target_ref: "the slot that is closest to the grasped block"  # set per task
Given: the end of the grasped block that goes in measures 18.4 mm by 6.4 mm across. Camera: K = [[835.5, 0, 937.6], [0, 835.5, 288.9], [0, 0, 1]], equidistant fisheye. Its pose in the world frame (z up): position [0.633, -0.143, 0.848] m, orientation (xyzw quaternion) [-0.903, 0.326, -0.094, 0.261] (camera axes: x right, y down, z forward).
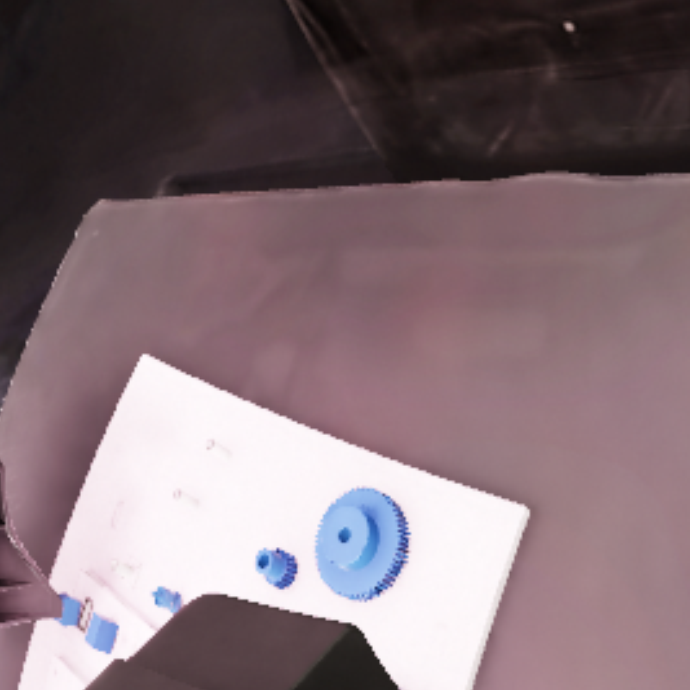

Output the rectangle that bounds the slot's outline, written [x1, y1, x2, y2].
[79, 599, 91, 629]

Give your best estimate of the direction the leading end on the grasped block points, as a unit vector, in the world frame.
[0.12, 0.08, -0.99]

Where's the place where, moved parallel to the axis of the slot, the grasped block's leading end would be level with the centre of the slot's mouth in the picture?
(81, 614)

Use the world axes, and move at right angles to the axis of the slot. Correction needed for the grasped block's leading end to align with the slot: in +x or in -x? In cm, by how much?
Unclear from this view: probably between 0.10 cm -x and 1.10 cm +x. I'd look again from closer, or from another side.

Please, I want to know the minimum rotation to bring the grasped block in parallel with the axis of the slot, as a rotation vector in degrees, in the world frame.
[-5, 7, 0]

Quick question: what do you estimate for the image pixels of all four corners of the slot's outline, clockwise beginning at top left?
(87, 599), (91, 603), (83, 629), (79, 625)

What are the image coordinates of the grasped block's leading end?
(78, 612)

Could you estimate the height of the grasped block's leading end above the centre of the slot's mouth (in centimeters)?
0.33 cm

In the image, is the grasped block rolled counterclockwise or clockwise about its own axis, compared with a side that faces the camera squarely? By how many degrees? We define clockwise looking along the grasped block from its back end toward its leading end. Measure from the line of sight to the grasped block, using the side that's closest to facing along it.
Can't tell exactly from this view: probably between 23° clockwise and 20° counterclockwise. A closer look or another angle would help.

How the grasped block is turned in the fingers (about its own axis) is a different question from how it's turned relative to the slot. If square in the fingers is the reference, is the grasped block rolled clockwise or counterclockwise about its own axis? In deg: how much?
Can't tell exactly from this view: probably between 28° clockwise and 15° counterclockwise. A closer look or another angle would help.

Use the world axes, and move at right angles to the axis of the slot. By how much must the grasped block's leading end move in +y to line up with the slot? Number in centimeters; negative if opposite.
-0.27

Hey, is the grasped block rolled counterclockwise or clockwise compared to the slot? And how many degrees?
Hard to tell from this view: somewhere between 13° clockwise and 30° counterclockwise. I'd look again from closer, or from another side.

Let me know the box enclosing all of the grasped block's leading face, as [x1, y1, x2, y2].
[73, 598, 82, 627]

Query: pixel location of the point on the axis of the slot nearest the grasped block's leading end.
(81, 613)

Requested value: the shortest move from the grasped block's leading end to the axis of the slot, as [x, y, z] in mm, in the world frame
[4.5, -2.7, 0.0]

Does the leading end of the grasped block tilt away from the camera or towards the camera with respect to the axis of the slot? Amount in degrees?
Unclear from this view: probably between 11° towards and 18° away. I'd look again from closer, or from another side.

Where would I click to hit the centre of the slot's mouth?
(85, 614)

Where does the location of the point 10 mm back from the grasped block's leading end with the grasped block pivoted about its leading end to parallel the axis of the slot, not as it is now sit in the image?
(67, 608)

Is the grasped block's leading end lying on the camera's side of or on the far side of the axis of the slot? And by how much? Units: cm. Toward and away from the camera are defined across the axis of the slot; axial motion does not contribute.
Unclear from this view: somewhere between 0.60 cm to the camera's side and 0.80 cm to the far side. I'd look again from closer, or from another side.
